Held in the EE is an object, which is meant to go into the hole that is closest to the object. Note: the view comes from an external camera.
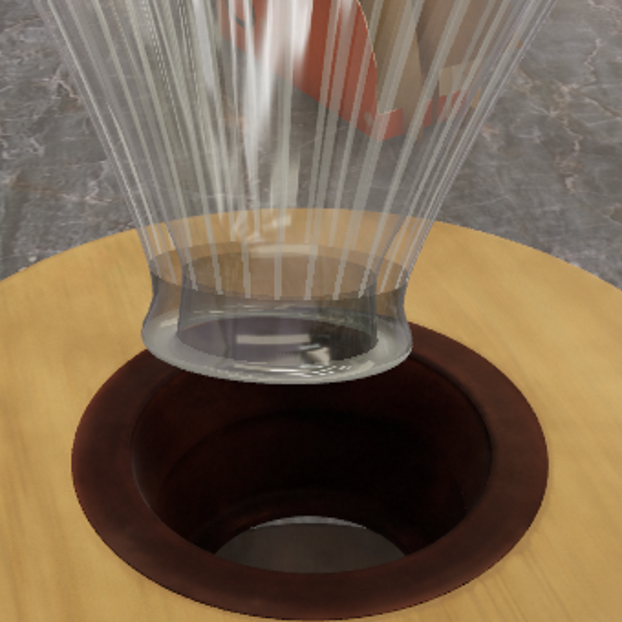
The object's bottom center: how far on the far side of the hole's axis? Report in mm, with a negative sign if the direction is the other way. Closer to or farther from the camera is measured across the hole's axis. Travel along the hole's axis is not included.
2.5
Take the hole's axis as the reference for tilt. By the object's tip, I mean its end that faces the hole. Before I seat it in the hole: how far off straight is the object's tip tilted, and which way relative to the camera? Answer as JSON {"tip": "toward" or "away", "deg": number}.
{"tip": "toward", "deg": 20}
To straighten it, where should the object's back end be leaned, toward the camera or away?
It should be leaned toward the camera.
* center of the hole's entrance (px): [311, 441]
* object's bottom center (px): [277, 345]
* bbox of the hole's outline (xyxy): [131, 336, 490, 570]
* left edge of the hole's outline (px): [130, 441]
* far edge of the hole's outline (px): [309, 335]
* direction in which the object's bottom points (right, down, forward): [-0.05, 0.94, 0.34]
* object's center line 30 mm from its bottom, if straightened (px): [275, 125]
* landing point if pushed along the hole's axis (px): [278, 428]
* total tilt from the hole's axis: 20°
